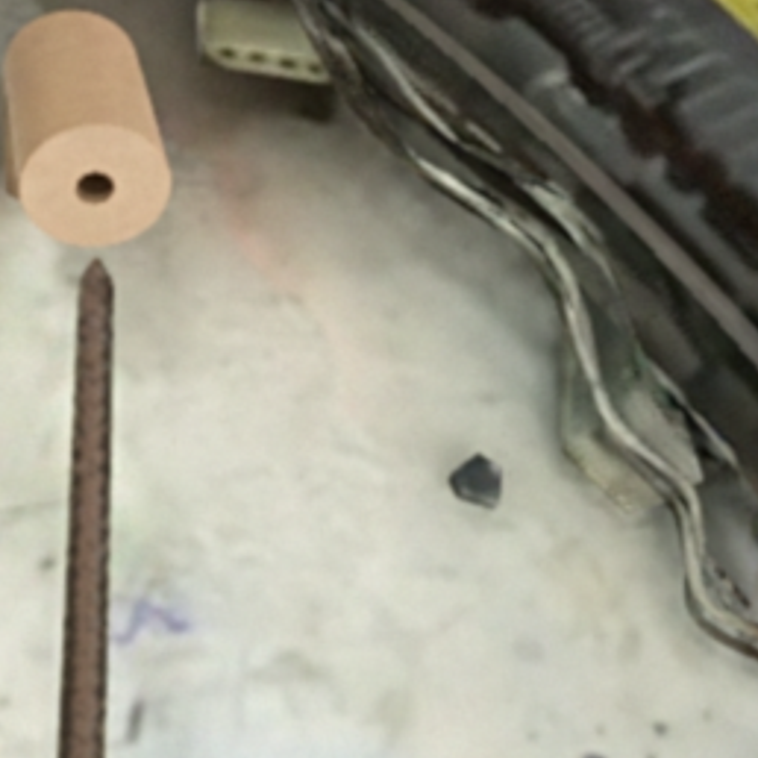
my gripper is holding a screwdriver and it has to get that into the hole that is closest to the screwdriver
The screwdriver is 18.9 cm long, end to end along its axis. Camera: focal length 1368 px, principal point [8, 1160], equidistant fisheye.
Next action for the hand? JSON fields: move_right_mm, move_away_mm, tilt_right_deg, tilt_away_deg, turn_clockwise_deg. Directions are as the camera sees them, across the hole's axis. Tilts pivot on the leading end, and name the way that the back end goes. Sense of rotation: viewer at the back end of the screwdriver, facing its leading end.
{"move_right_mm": 1.7, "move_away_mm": 0.7, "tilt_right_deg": 6, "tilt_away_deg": 0, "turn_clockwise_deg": 0}
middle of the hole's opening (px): [95, 188]
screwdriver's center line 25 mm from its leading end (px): [93, 372]
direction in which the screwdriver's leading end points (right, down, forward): [0.05, -0.95, 0.31]
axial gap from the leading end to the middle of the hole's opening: 21.5 mm
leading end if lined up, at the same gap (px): [109, 264]
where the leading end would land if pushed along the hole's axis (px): [82, 185]
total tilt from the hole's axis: 6°
